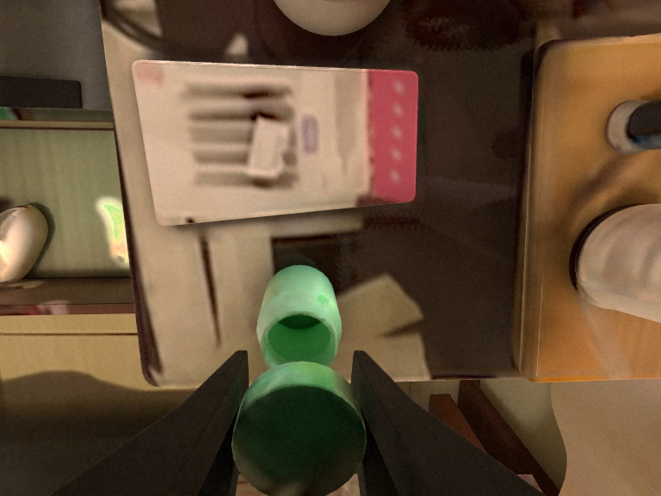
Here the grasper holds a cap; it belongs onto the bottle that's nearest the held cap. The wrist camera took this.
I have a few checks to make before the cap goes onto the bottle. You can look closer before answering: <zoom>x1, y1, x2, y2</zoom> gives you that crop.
<zoom>160, 216, 440, 496</zoom>
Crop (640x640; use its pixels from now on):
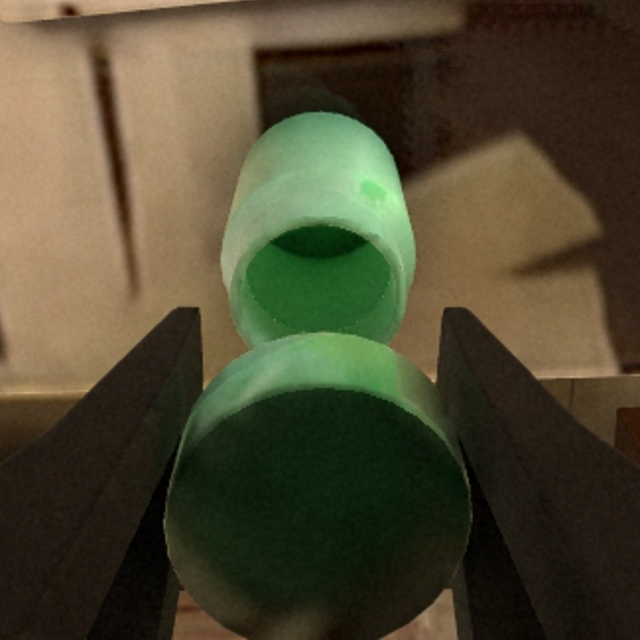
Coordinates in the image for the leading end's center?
(320, 455)
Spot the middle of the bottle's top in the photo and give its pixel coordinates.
(318, 299)
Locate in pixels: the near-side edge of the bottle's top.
(318, 215)
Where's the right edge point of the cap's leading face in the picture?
(457, 451)
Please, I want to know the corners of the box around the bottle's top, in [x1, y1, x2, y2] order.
[229, 216, 407, 380]
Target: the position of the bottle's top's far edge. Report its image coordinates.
(318, 380)
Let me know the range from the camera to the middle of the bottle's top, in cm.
13.4 cm
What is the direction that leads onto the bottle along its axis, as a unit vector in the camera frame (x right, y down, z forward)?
[-0.07, -0.22, 0.97]
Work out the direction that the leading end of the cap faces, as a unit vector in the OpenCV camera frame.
[-0.07, -0.22, 0.97]
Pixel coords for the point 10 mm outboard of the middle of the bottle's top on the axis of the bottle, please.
(318, 335)
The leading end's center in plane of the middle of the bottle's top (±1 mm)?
No
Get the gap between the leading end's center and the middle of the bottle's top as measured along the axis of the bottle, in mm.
32.0 mm
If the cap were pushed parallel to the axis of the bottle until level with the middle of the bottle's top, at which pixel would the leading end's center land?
(320, 313)
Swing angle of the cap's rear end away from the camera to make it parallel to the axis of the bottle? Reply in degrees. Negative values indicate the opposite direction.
0
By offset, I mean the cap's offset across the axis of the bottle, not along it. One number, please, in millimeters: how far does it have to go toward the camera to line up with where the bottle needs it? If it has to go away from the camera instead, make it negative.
+2.1 mm
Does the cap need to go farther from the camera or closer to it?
Closer to the camera, by 2.1 mm.
